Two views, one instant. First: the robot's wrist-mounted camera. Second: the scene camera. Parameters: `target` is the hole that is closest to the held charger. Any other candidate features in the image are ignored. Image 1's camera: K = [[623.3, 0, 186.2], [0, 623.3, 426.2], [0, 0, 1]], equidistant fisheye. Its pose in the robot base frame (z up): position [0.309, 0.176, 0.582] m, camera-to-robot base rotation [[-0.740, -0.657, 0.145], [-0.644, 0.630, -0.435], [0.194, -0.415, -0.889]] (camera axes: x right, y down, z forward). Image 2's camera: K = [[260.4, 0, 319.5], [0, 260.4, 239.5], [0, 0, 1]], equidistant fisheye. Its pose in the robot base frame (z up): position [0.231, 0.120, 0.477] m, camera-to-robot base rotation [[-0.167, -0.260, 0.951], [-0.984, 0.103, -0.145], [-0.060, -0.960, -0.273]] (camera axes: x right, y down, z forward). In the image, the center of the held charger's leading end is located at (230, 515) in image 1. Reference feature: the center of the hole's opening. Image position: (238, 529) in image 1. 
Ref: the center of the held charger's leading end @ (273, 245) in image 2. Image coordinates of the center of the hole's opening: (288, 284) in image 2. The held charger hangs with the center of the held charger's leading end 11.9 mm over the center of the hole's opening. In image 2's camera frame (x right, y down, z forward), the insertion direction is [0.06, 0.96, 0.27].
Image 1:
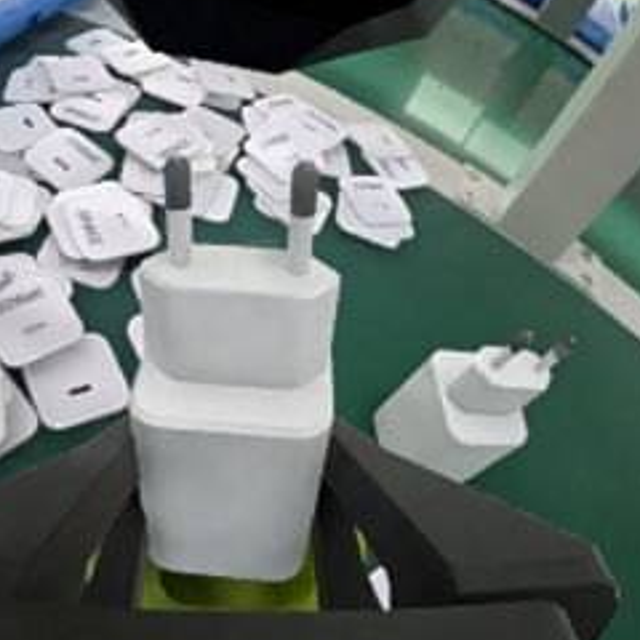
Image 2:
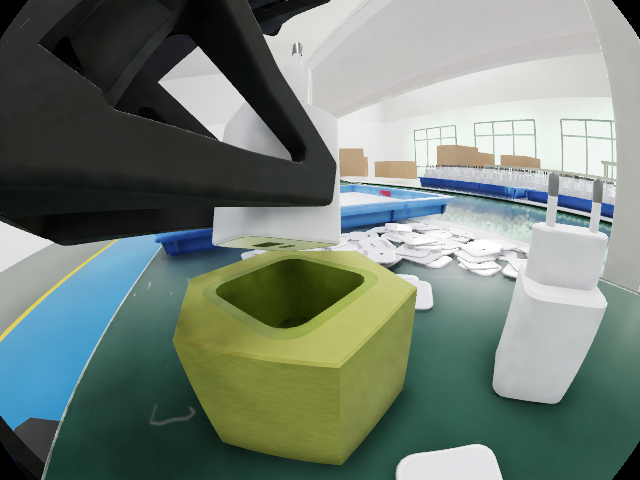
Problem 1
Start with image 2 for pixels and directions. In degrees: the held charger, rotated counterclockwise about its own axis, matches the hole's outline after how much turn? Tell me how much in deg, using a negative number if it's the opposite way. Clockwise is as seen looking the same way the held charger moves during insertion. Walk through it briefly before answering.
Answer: Across its leading end, its midline runs from (223, 241) to (314, 249)
Matched to the hole, that would run from (226, 240) to (309, 249)
So it's rolled about 9° clockwise
Answer: 9
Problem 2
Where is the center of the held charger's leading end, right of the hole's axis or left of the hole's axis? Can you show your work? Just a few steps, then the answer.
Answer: Leading end at (273, 245), hole at (288, 284)
Gap along the axis ≈ 11.9 mm
Pushed straight in, it lands at (277, 280)
Its miss has a component of 10.6 px left
Scale that way ≈ 3.12 px/mm
Offset = 10.6 / 3.12 = 3.4 mm
Answer: left
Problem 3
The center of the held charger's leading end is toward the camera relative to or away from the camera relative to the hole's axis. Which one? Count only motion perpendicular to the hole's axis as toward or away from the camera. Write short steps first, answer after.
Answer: Image 2: leading end at (273, 245), hole at (288, 284)
Image 1: leading end at (230, 515), hole at (238, 529)
Let g be the gap along the axis, d the offset away from image 2's camera, and s the offset to the right in image 2
s ≈ -3.4 mm
In image 2 it looks 12.4 mm out along the axis: 0.91 g + 0.42 d + 0.01 s = 12.4
In image 1 it looks -3.6 mm across the axis (down is positive): -1.0 d - 0.09 s = -3.6
Solving: g = 11.9 mm, d = 3.9 mm
Answer: away
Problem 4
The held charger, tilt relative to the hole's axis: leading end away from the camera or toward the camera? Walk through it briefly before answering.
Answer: If it were straight, the held charger would be seen about 74° from end-on
It's seen about 96° from end-on
Its rear end leans 96 - 74 = 22° away from the camera, so its leading end points toward the camera
Answer: toward
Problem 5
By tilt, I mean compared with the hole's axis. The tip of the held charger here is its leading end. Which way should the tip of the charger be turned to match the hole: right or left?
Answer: Right
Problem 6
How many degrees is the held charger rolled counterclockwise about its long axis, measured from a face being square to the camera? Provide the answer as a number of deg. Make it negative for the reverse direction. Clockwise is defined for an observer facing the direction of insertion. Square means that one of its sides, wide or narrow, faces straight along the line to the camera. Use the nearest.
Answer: 29
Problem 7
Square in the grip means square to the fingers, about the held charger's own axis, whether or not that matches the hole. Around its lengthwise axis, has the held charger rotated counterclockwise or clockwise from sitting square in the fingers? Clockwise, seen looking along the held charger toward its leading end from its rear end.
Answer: clockwise
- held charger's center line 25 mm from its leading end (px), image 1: (233, 436)
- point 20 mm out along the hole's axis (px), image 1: (263, 504)
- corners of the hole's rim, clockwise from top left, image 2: (207, 289), (290, 256), (372, 276), (285, 335)
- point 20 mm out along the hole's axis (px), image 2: (282, 221)
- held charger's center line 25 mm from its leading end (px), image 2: (276, 170)
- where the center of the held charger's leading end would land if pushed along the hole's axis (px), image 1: (217, 529)
